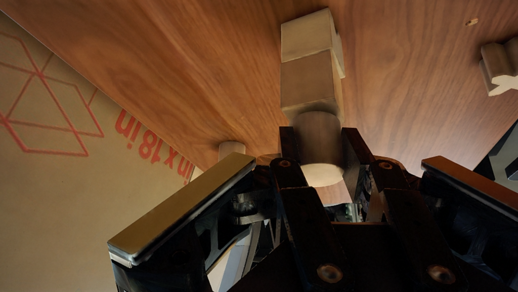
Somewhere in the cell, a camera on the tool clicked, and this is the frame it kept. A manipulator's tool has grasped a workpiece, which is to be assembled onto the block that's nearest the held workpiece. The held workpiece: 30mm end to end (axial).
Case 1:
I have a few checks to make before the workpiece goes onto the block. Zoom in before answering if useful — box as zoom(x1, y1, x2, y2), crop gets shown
zoom(250, 80, 380, 210)
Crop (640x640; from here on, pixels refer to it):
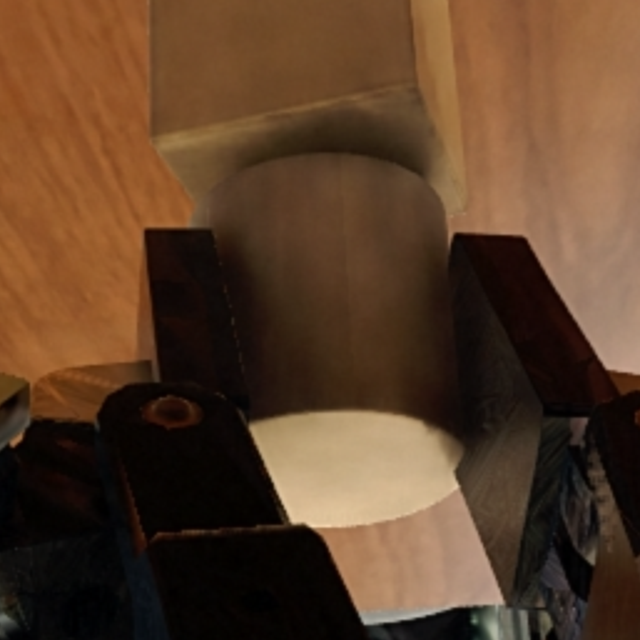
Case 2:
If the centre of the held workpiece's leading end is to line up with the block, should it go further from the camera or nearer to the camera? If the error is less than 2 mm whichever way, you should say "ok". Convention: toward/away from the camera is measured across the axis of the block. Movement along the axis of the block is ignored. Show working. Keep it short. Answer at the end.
Leading end at [315, 226], block at [315, 180]
Gap along the axis ≈ 3.7 mm
Pushed straight on, it lands at [313, 197]
Its miss has a component of 16.7 px further from the camera
Scale that way ≈ 4.38 px/mm
Offset = 16.7 / 4.38 = 3.8 mm
Answer: Nearer
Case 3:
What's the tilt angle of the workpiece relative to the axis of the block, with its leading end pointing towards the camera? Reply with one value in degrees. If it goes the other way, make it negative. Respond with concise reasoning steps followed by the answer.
If it were straight, the workpiece would be seen about 62° from end-on
It's seen about 57° from end-on
Its rear end leans 62 - 57 = 5° nearer to the camera, so its leading end points further from the camera
Answer: -5
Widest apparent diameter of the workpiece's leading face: 258 px
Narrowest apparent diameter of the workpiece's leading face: 142 px
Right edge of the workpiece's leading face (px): [447, 216]
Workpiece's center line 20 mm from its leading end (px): [325, 385]
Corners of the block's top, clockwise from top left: [145, 142], [418, 85], [472, 215], [230, 258]
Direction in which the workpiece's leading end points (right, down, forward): [0.03, -0.87, 0.50]
